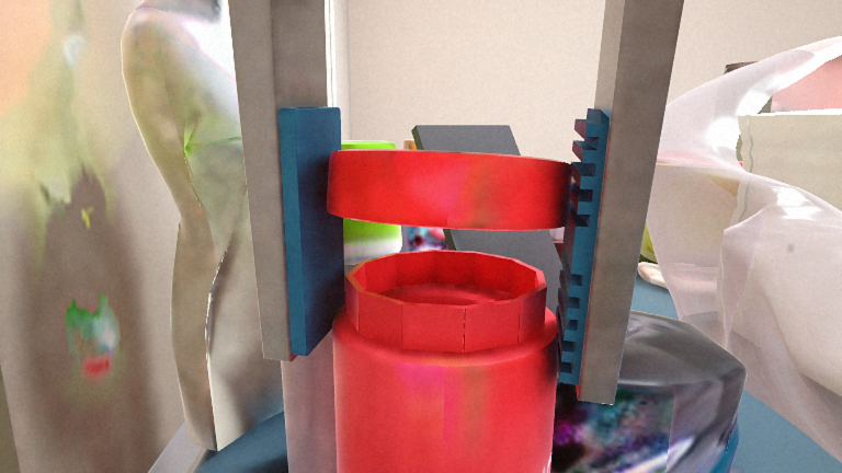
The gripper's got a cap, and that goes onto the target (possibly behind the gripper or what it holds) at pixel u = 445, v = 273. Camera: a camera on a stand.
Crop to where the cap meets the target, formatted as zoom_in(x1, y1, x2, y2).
zoom_in(250, 43, 680, 473)
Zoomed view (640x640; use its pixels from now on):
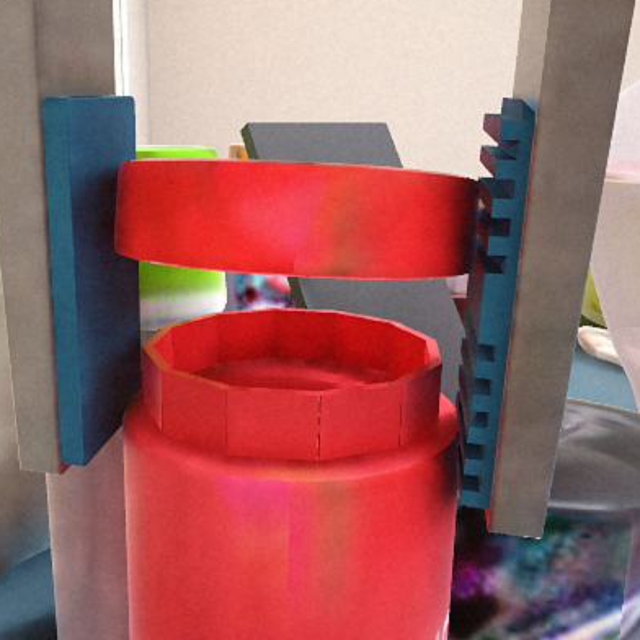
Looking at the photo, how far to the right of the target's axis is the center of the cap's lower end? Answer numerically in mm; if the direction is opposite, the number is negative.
-0.1
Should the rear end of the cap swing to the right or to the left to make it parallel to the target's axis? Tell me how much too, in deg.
Left, 2°
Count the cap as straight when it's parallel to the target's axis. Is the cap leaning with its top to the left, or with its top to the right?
Top to the right
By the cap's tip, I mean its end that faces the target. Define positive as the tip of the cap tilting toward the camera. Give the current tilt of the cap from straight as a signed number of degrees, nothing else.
6
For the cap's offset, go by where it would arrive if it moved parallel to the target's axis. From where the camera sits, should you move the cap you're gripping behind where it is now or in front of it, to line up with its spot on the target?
Behind
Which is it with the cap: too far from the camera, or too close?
Too close to the camera, 1.7 mm.
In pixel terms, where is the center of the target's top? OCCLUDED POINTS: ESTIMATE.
(291, 343)
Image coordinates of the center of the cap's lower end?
(292, 261)
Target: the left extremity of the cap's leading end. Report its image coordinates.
(118, 251)
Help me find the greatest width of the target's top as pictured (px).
298 px
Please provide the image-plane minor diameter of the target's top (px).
86 px
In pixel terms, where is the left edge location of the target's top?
(146, 340)
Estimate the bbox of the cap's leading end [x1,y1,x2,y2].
[113, 247, 474, 281]
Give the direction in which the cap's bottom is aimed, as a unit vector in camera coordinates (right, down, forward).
[-0.05, 0.99, 0.11]
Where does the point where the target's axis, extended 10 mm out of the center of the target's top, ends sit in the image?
(293, 273)
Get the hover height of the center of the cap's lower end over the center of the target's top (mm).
12.0 mm
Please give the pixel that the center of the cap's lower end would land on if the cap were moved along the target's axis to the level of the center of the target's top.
(290, 346)
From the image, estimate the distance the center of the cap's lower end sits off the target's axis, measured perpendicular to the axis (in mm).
1.7 mm
